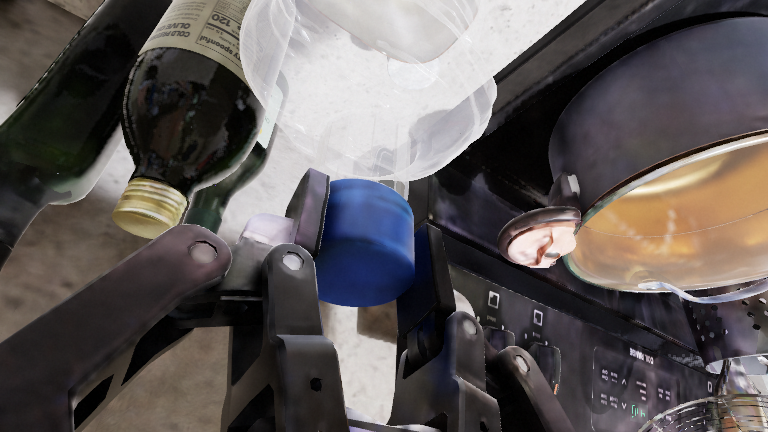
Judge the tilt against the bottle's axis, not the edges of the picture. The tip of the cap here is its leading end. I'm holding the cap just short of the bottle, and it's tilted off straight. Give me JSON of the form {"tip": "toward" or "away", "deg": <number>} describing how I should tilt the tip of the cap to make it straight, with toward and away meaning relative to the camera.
{"tip": "toward", "deg": 10.0}

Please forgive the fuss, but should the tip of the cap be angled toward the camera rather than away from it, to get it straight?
Yes

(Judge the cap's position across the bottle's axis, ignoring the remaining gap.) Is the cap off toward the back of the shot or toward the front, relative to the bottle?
Toward the back

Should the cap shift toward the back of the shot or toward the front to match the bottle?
Toward the front
